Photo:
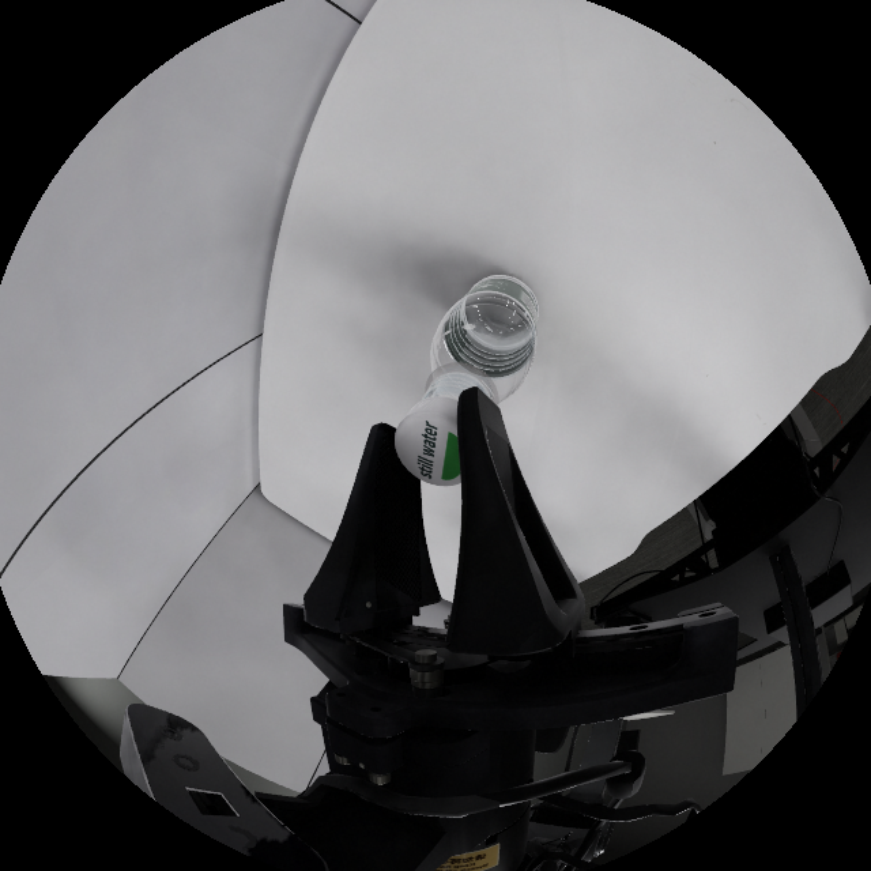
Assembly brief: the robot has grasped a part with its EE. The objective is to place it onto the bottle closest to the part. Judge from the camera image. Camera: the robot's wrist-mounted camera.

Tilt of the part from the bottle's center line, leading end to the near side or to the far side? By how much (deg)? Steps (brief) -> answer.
If it were straight, the part would be seen about 40° from end-on
It's seen about 37° from end-on
Its rear end leans 40 - 37 = 3° to the near side, so its leading end points to the far side
Final answer: 3° to the far side
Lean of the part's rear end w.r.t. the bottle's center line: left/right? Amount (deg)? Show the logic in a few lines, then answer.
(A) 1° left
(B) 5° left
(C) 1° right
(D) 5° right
Leading end at x=445, y=434
10 mm back along its center line: x=435, y=449
If it were straight, that would be at x=437, y=451
The difference has a component of 2.6 px left
At about 2.88 px/mm, that's 2.6 / 2.88 = 0.9 mm
Its rear end leans asin(0.9 / 10) = 5° that way, so its leading end points right
Final answer: B
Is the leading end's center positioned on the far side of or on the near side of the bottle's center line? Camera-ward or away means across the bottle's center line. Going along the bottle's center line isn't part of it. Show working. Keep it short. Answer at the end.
Leading end at x=445, y=434, bottle at x=450, y=420
Gap along the axis ≈ 6.3 mm
Pushed straight on, it lands at x=449, y=425
Its miss has a component of 4.8 px to the far side
Scale that way ≈ 2.05 px/mm
Offset = 4.8 / 2.05 = 2.3 mm
Final answer: Far side
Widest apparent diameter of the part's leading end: 84 px
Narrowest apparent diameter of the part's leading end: 67 px
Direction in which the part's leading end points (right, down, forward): [0.35, -0.50, 0.79]
